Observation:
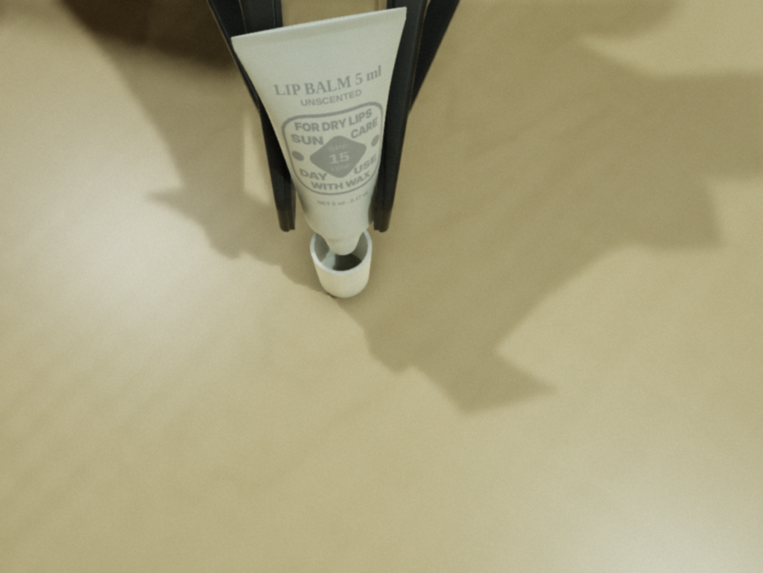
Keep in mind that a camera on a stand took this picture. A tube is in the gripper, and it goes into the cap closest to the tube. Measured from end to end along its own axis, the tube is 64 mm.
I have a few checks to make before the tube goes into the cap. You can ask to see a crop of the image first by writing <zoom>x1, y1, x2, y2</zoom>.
<zoom>270, 130, 440, 300</zoom>
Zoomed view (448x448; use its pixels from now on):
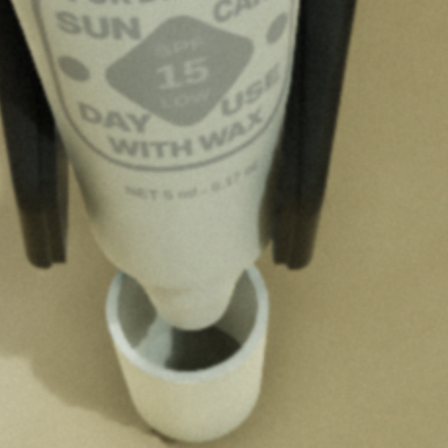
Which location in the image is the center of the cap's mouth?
(187, 306)
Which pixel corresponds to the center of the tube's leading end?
(191, 300)
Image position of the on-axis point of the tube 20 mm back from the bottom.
(180, 178)
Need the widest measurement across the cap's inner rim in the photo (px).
139
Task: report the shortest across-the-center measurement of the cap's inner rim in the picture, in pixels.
126
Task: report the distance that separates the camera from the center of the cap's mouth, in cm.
13.9 cm
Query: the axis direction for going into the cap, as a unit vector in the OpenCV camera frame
[-0.01, 0.35, 0.94]
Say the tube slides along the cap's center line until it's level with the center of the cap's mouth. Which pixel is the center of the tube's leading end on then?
(192, 304)
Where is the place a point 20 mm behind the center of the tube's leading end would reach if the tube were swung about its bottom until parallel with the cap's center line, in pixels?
(179, 194)
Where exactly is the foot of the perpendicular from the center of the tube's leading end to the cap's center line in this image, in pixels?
(186, 302)
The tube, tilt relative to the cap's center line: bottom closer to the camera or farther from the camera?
closer
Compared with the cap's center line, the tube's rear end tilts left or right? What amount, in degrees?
1° right
